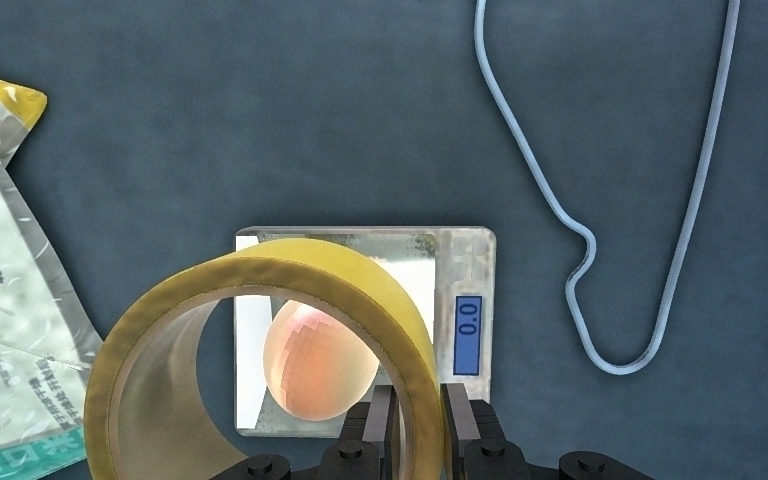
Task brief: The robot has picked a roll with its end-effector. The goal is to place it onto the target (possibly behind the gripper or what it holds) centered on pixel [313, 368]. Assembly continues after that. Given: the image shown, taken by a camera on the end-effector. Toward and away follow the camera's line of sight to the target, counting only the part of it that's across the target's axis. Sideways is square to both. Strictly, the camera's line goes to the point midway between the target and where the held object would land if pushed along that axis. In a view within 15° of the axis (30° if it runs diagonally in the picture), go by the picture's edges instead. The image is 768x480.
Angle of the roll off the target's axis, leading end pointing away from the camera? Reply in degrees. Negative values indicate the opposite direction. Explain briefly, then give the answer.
Leading end at (300, 371)
50 mm back along its center line: (261, 435)
If it were straight, that would be at (263, 433)
The difference has a component of 2.1 px away from the camera
At about 3.36 px/mm, that's 2.1 / 3.36 = 0.6 mm
Its tail end leans asin(0.6 / 50) = 1° that way, so its leading end points toward the camera
Answer: -1

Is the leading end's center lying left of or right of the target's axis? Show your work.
Leading end at (300, 371), target at (313, 368)
Gap along the axis ≈ 3.7 mm
Pushed straight on, it lands at (302, 368)
Its miss has a component of 9.4 px left
Scale that way ≈ 2.59 px/mm
Offset = 9.4 / 2.59 = 3.6 mm
Answer: left

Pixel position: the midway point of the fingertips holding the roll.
(420, 426)

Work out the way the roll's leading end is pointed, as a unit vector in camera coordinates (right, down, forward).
[0.06, -0.10, 0.99]
